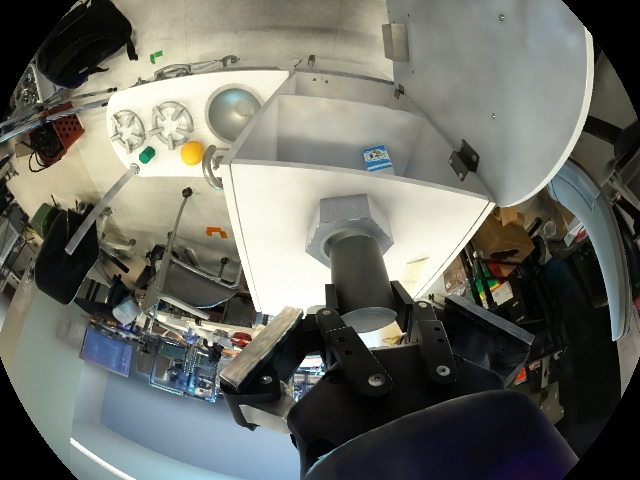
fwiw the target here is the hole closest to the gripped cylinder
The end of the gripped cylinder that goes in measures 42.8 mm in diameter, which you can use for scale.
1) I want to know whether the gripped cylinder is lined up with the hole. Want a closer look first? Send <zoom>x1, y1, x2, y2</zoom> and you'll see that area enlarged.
<zoom>270, 170, 430, 330</zoom>
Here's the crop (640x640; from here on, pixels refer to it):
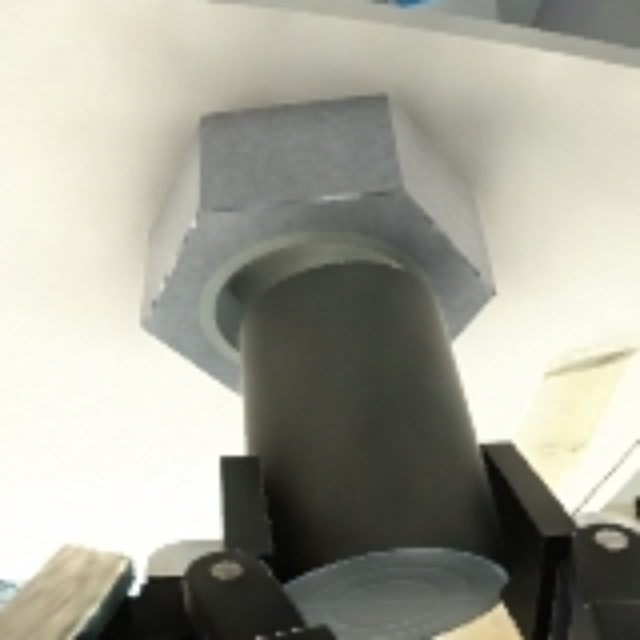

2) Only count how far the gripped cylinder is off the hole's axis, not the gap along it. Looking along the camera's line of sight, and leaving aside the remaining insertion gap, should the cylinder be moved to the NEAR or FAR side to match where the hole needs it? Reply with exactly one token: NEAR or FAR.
FAR

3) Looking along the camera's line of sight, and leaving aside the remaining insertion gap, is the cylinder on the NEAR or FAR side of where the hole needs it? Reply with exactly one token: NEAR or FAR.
NEAR
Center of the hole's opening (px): x=317, y=313
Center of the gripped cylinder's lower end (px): x=340, y=329
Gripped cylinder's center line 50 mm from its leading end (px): x=376, y=545
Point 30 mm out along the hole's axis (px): x=324, y=433
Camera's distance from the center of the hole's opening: 20.1 cm
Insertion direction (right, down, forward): [0.03, -0.76, 0.65]
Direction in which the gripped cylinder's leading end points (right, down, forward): [-0.04, -0.72, 0.69]
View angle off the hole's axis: 51.6 degrees
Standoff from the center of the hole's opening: 6.8 mm
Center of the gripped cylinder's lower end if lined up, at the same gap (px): x=318, y=338
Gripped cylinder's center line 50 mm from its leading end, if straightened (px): x=355, y=552
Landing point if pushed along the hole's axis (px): x=338, y=304
